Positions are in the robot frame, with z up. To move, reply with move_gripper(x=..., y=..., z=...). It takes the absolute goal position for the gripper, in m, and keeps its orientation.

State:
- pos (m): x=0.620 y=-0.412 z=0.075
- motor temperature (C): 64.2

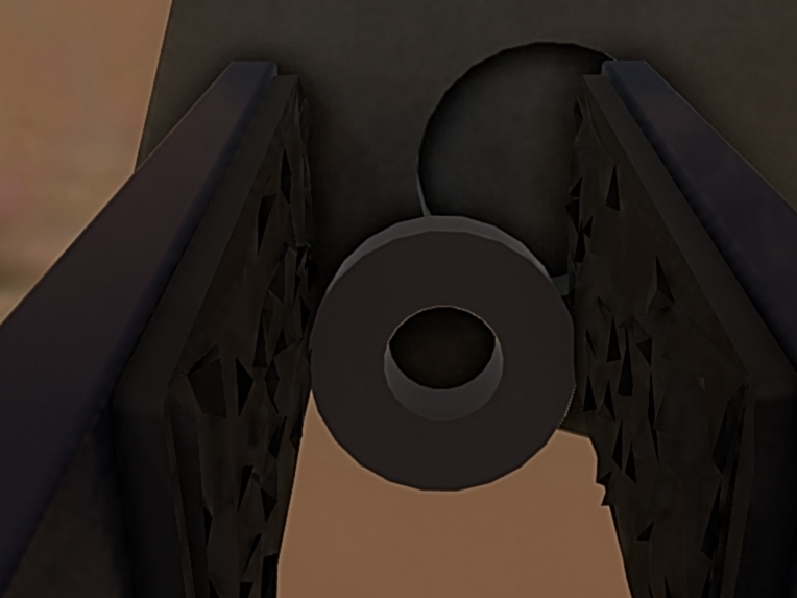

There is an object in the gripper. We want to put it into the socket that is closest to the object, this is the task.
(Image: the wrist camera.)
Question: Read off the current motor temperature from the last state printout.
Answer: 64.2 C
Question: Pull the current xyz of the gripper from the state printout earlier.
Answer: x=0.620 y=-0.412 z=0.075
